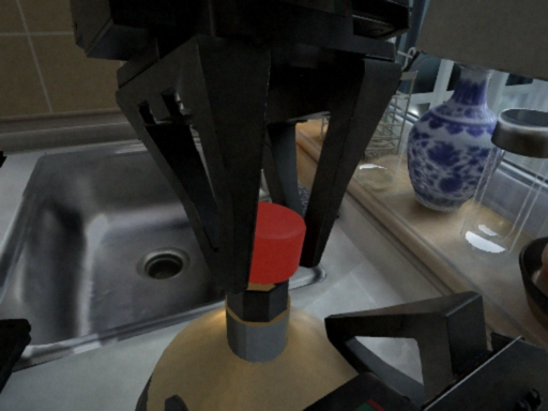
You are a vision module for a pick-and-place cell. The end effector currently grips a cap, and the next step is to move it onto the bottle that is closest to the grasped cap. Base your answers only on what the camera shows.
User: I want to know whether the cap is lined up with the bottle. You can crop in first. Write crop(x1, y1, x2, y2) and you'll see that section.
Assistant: crop(160, 200, 300, 340)
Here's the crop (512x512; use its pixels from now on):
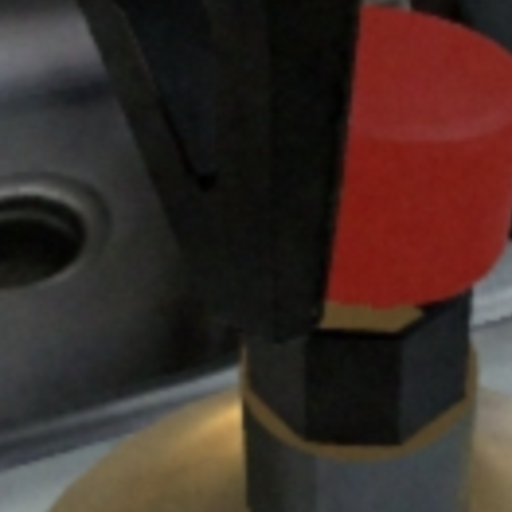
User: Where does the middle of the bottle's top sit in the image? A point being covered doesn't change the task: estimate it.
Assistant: (360, 256)
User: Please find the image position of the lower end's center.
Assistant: (360, 225)
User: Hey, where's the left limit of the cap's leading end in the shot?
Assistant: (215, 210)
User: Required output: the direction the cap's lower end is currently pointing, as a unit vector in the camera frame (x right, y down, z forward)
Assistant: [-0.14, 0.90, 0.40]
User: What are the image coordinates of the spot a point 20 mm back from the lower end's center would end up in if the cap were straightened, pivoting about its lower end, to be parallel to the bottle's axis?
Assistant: (361, 73)
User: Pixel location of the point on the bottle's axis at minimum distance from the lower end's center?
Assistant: (360, 225)
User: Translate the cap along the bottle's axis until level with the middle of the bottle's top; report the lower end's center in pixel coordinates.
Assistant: (360, 256)
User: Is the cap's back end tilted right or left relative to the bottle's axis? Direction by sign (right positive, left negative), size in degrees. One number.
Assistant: 7
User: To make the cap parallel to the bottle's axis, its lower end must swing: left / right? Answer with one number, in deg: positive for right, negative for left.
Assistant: 7
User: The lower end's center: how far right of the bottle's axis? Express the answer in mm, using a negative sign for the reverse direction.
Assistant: 0.1
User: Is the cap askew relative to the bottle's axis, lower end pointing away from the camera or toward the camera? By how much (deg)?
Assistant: Toward, 8°
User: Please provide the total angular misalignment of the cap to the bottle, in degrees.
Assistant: 11°
